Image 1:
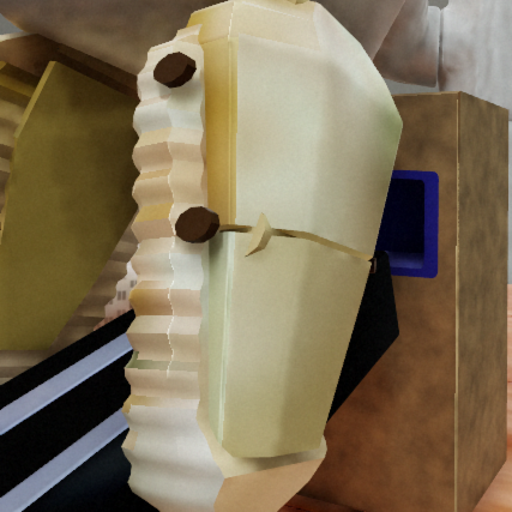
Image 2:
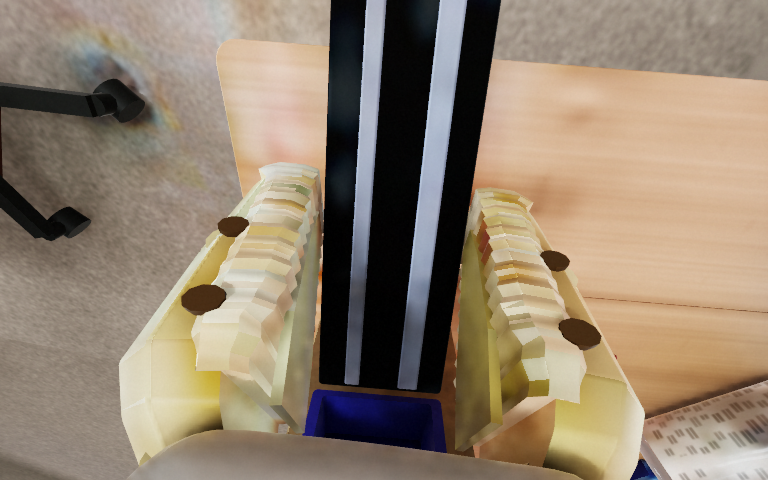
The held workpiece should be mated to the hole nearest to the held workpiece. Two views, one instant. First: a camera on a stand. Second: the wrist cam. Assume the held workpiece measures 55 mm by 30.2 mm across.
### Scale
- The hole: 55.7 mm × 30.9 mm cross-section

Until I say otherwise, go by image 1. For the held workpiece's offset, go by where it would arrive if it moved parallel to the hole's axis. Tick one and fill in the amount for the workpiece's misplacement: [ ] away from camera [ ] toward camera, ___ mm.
Away from camera, 4.6 mm
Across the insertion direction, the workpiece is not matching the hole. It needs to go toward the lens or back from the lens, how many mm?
Toward the lens, 4.6 mm.
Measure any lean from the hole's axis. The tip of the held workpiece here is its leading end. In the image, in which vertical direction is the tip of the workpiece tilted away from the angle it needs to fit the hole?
Up
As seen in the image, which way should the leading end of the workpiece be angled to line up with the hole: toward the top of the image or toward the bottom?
bottom
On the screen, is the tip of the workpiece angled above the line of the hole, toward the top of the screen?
Yes
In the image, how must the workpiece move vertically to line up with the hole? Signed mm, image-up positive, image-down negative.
+19.7 mm
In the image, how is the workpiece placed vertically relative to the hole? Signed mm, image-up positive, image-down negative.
-19.7 mm
